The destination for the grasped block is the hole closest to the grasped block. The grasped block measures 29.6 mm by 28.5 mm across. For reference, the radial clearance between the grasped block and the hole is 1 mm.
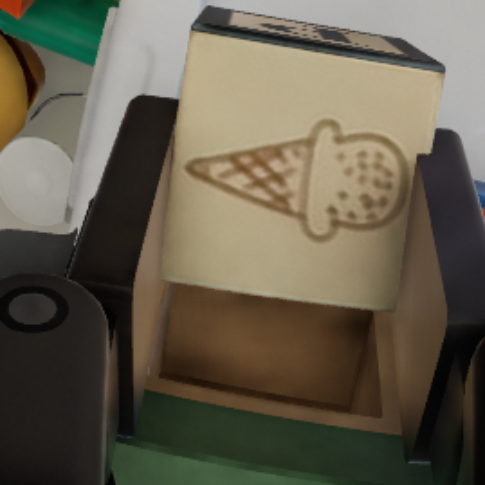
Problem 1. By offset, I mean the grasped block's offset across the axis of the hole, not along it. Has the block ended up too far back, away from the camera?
No
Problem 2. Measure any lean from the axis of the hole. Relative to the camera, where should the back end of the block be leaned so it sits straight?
Toward the camera
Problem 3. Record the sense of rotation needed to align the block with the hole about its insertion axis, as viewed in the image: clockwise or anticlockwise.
clockwise
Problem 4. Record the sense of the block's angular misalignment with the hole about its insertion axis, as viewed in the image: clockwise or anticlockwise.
anticlockwise
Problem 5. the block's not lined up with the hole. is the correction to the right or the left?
to the right
